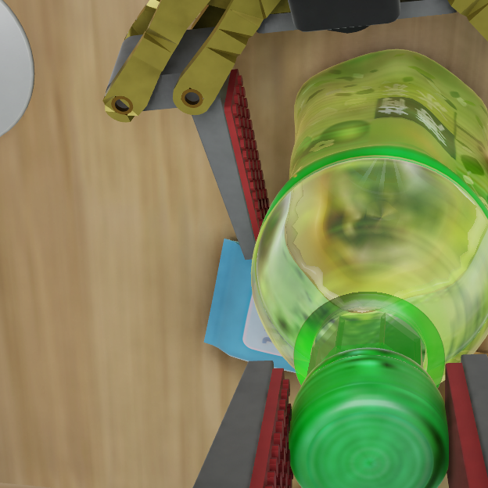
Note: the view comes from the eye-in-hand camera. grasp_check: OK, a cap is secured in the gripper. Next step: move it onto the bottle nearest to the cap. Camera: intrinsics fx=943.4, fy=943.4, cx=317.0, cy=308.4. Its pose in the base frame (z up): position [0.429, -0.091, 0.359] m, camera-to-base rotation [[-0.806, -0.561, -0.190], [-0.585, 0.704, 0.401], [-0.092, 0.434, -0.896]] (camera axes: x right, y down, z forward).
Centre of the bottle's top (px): (365, 394)
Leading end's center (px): (368, 407)
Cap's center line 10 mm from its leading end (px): (369, 439)
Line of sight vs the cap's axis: 35 degrees
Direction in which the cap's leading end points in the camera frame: [0.03, -0.49, 0.87]
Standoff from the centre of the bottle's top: 4.7 mm
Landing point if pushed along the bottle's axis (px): (369, 395)
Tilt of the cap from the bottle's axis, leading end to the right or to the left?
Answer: Left
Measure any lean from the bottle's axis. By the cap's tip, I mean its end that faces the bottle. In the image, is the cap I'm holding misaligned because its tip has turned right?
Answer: No
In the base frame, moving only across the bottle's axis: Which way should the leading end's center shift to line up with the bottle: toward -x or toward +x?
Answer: +x
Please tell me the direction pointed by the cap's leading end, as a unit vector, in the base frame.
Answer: [0.08, -0.01, -1.00]
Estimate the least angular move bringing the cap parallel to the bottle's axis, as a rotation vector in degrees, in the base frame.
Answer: [1, 5, 0]
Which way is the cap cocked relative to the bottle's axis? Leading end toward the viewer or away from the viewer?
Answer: Toward
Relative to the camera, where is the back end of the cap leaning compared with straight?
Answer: Away from the camera
